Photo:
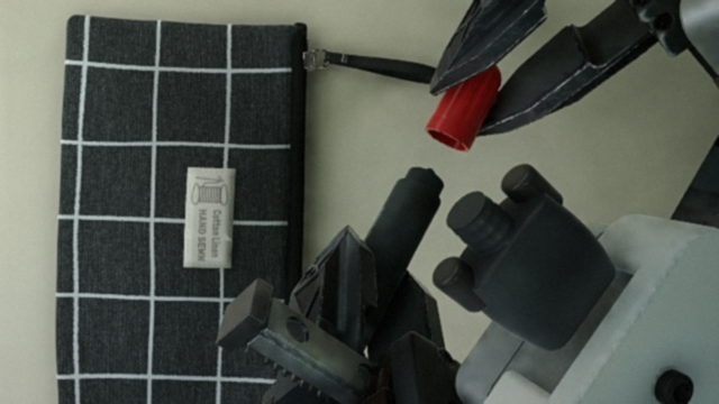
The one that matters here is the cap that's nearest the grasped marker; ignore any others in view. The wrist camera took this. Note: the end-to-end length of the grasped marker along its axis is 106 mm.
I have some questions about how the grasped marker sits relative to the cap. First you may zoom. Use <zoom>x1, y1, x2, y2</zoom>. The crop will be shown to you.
<zoom>320, 90, 530, 300</zoom>
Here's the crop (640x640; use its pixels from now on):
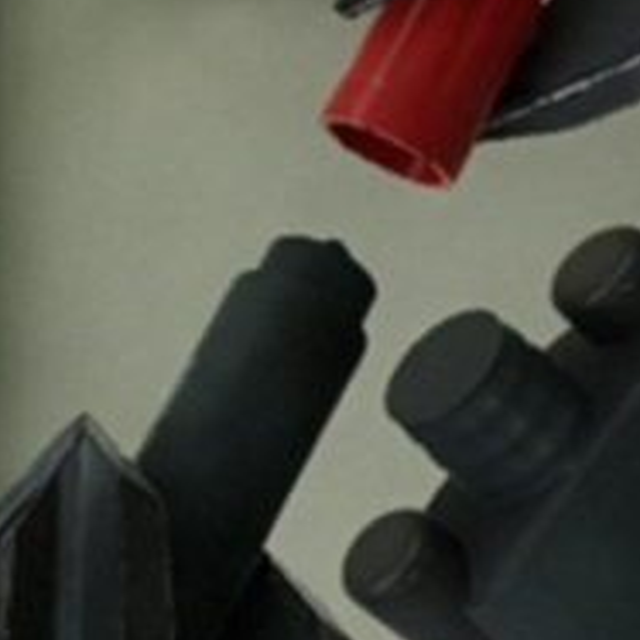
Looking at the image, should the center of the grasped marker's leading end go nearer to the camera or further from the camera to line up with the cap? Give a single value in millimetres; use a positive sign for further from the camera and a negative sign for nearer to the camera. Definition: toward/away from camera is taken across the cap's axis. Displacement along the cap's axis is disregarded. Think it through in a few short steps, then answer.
Leading end at (338, 242), cap at (385, 153)
Gap along the axis ≈ 12.8 mm
Pushed straight in, it lands at (385, 154)
Its miss has a component of 1.2 px further from the camera
Scale that way ≈ 1.72 px/mm
Offset = 1.2 / 1.72 = 0.7 mm
Answer: -0.7
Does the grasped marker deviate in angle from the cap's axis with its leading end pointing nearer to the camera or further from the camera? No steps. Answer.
further
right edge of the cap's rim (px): (443, 183)
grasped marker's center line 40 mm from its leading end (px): (199, 500)
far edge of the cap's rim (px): (378, 165)
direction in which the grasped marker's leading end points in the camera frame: [0.47, -0.79, 0.39]
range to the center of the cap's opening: 21.3 cm
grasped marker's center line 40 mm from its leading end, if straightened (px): (193, 516)
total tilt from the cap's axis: 20 deg
